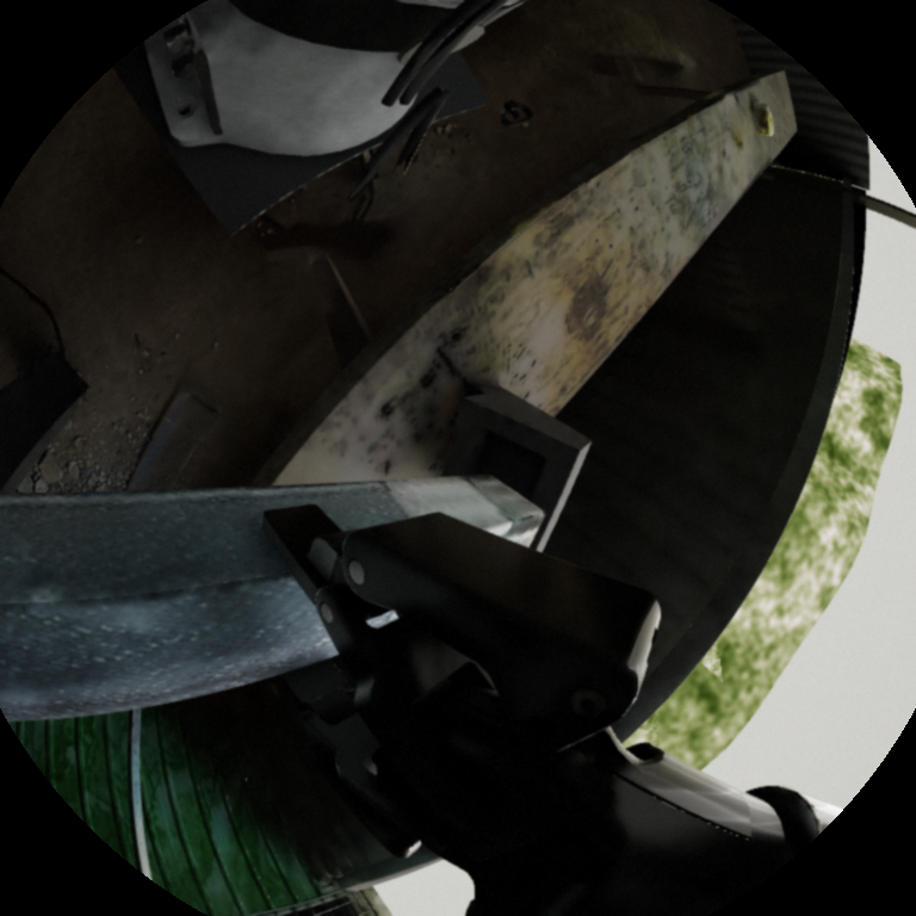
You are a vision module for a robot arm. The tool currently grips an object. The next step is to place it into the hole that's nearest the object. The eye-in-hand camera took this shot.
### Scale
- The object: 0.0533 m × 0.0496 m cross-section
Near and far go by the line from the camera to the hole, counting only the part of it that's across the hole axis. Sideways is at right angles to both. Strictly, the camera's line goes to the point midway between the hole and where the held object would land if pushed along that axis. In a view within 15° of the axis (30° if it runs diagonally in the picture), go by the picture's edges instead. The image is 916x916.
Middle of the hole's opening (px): (500, 477)
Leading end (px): (499, 526)
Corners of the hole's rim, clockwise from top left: (480, 425), (547, 457), (519, 527), (460, 493)
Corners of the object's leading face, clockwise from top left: (486, 472), (547, 511), (511, 580), (458, 538)
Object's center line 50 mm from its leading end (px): (448, 540)
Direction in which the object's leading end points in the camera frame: [0.64, 0.00, 0.77]
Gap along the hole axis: 23 mm
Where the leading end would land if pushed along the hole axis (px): (514, 514)
